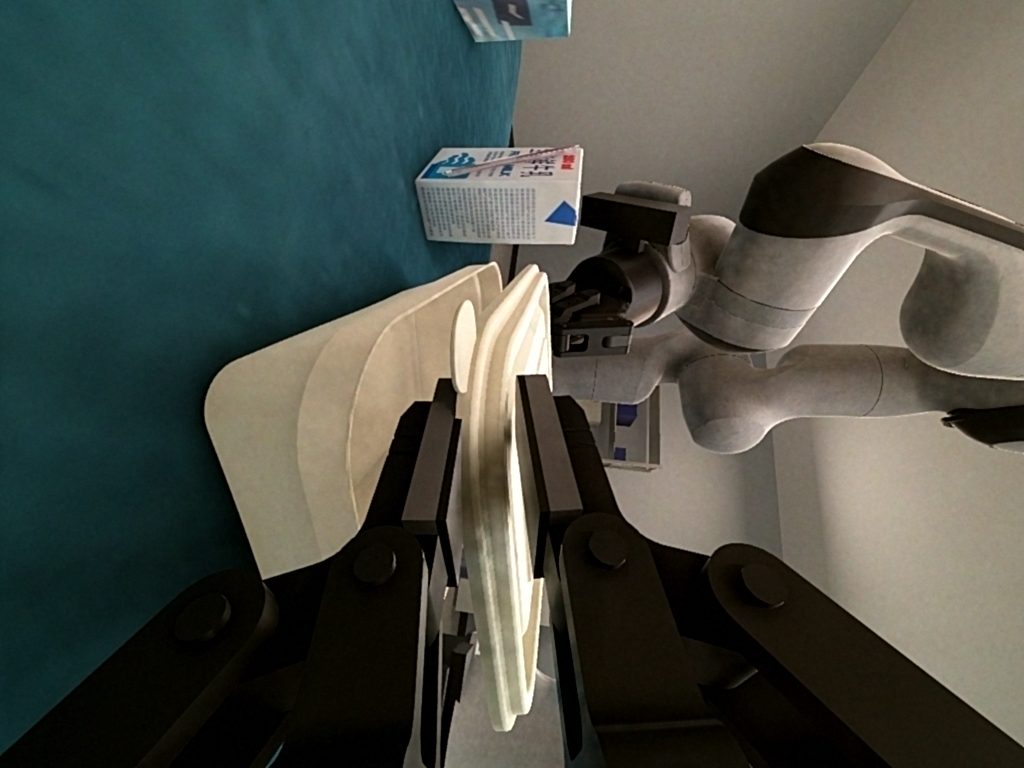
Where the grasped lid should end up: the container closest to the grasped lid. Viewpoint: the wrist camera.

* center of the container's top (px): [466, 419]
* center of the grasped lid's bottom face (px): [522, 425]
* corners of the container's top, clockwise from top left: [319, 356], [502, 254], [501, 433], [397, 730]
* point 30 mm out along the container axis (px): [527, 425]
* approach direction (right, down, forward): [-0.99, -0.08, 0.14]
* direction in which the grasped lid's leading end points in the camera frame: [-0.99, 0.01, 0.16]
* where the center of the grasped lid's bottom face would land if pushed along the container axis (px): [462, 419]

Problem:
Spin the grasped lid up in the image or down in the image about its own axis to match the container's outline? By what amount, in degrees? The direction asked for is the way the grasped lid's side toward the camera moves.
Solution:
2° down

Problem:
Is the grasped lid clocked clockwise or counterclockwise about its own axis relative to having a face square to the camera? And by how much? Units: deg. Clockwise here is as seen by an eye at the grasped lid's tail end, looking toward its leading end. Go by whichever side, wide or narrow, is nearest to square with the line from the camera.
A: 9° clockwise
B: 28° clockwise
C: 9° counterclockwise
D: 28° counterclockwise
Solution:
D

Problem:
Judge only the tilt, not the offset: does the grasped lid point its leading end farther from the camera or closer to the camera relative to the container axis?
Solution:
farther

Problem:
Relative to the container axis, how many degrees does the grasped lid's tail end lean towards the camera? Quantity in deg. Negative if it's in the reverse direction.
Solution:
2

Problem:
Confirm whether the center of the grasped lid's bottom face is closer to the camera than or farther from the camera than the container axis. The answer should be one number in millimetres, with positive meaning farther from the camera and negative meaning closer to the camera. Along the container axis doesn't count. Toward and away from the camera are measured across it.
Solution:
-7.8

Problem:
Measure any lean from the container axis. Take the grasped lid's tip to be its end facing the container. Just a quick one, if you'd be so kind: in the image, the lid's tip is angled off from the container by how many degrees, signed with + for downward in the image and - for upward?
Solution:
+5°

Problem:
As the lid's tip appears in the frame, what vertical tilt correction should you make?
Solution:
Tip tilted up
